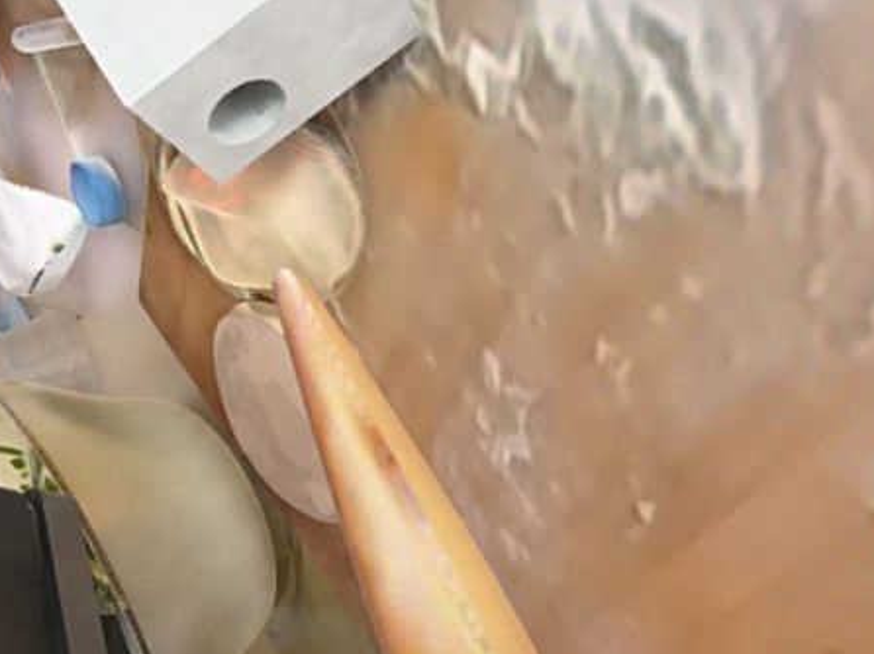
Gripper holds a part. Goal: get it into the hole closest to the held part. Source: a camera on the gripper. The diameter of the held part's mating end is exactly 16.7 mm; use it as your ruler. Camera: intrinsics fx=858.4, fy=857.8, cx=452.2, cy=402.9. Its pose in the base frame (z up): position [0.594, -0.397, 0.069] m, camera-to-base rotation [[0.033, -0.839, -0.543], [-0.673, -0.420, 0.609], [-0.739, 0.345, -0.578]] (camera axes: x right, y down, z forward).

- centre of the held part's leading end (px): (283, 272)
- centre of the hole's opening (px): (247, 113)
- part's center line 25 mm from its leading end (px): (335, 386)
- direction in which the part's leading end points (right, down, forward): [-0.43, -0.88, 0.22]
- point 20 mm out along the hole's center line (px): (298, 186)
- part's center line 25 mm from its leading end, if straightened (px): (351, 376)
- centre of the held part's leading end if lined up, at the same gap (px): (336, 242)
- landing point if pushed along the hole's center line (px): (196, 140)

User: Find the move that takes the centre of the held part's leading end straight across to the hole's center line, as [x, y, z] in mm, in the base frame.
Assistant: [4.4, -2.8, -10.6]

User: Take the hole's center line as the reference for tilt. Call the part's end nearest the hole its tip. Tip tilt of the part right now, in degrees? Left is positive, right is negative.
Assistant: -8°

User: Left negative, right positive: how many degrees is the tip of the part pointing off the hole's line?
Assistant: 8°

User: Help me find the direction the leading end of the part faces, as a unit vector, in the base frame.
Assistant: [0.60, 0.79, -0.11]

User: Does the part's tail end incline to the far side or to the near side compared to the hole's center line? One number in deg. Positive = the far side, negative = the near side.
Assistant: +1

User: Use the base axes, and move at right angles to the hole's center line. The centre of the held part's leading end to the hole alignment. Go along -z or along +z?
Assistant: -z
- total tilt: 8 degrees
